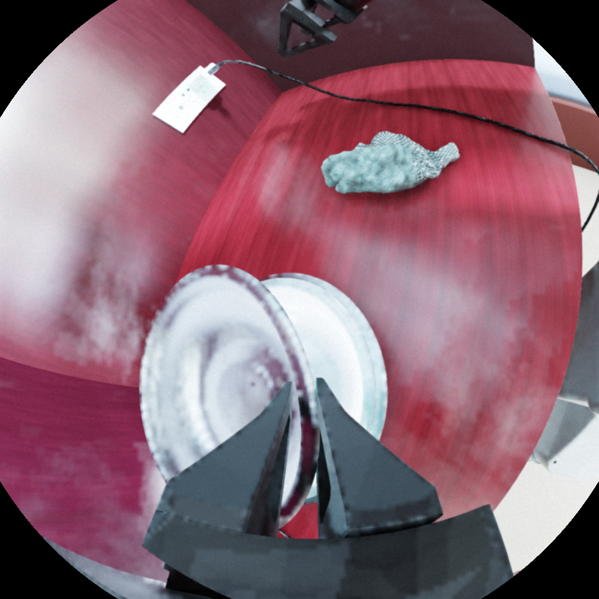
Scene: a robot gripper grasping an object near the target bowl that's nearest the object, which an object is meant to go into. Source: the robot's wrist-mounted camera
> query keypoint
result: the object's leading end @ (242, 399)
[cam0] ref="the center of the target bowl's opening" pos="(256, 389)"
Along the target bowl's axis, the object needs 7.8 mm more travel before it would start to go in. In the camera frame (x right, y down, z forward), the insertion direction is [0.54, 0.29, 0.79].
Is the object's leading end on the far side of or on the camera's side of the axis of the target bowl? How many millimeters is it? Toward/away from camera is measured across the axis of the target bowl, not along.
Far side, 8.4 mm
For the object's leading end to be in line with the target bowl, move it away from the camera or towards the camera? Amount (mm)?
Towards, 8.4 mm
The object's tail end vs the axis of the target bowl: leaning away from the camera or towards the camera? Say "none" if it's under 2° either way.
none
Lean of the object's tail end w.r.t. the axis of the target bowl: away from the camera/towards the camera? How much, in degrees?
Towards, 1°
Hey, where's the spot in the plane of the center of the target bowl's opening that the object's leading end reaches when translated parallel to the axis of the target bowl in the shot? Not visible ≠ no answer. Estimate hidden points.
(249, 399)
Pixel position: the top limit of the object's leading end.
(237, 332)
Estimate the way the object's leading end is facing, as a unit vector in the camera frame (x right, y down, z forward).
[0.53, 0.22, 0.82]
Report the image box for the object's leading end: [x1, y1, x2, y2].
[202, 332, 301, 464]
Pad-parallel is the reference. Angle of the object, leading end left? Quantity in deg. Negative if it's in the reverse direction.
-30
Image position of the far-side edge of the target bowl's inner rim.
(197, 389)
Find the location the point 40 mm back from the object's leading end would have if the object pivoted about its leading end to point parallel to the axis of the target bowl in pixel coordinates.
(197, 399)
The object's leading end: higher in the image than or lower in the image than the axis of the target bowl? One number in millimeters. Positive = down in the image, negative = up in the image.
7.7
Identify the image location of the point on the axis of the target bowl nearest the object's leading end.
(249, 389)
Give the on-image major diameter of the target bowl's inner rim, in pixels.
206 px
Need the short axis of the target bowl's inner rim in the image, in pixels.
164 px
